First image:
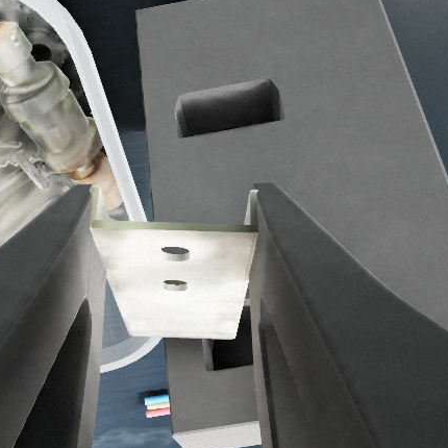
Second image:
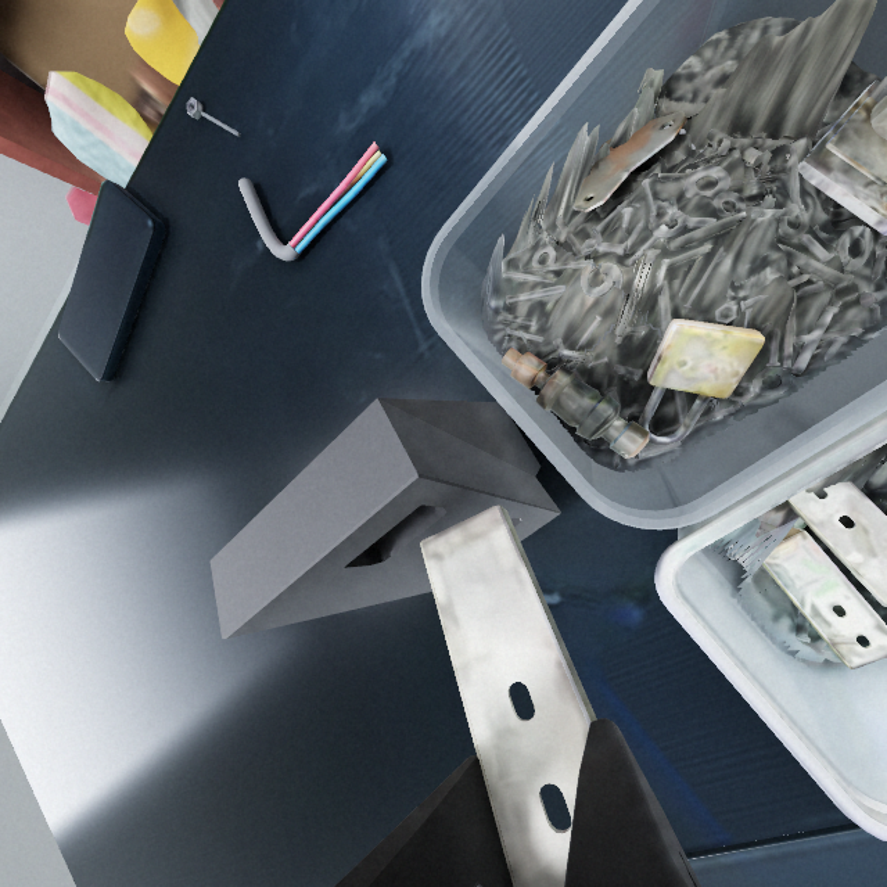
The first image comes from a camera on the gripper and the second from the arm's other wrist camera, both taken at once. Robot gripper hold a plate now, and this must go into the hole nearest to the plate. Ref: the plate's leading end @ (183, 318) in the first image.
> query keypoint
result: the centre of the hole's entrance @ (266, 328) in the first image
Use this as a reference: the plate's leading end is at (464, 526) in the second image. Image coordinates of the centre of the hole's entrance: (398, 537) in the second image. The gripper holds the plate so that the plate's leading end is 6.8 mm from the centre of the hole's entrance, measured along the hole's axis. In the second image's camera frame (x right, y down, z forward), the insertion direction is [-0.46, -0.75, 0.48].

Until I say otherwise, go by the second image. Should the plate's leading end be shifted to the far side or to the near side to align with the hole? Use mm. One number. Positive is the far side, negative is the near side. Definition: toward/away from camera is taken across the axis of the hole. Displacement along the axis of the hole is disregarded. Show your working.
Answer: The second image: leading end at (464, 526), hole at (398, 537)
The first image: leading end at (183, 318), hole at (266, 328)
Let g be the gap along the axis, d the offset away from the second image's camera, and s the offset to the right in the second image
s ≈ 15.0 mm
In the second image it looks 4.3 mm out along the axis: 0.95 g + 0.32 d - 0.03 s = 4.3
In the first image it looks 4.3 mm out along the axis: 0.33 g + 0.84 d + 0.44 s = 4.3
Solving: g = 6.8 mm, d = -5.4 mm
Answer: 5.4
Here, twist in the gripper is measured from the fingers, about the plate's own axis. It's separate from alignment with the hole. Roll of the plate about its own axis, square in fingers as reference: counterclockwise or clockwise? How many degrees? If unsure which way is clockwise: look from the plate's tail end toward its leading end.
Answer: clockwise, 3°
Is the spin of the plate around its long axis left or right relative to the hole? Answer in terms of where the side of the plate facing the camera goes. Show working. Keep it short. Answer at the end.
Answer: Across its leading end, its midline runs from (426, 544) to (504, 507)
Matched to the hole, that would run from (430, 545) to (501, 505)
So it's rolled about 9° right
Answer: right
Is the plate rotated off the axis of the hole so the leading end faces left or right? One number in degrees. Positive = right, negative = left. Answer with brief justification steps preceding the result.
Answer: Leading end at (464, 526)
50 mm back along its center line: (568, 823)
If it were straight, that would be at (614, 792)
The difference has a component of 56.0 px left
At about 6.42 px/mm, that's 56.0 / 6.42 = 8.7 mm
Its tail end leans asin(8.7 / 50) = 10° that way, so its leading end points right
Answer: 10
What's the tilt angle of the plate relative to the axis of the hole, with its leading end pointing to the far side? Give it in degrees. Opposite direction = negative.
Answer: 2
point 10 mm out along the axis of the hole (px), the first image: (263, 310)
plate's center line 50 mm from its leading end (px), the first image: (175, 216)
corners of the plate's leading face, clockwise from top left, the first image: (132, 297), (235, 300), (235, 339), (129, 336)
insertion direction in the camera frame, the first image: [0.14, 0.51, 0.85]
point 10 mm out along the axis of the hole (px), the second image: (415, 575)
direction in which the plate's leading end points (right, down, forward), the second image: [-0.29, -0.80, 0.53]
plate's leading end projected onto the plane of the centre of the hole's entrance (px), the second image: (450, 501)
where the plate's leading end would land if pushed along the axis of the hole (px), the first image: (188, 329)
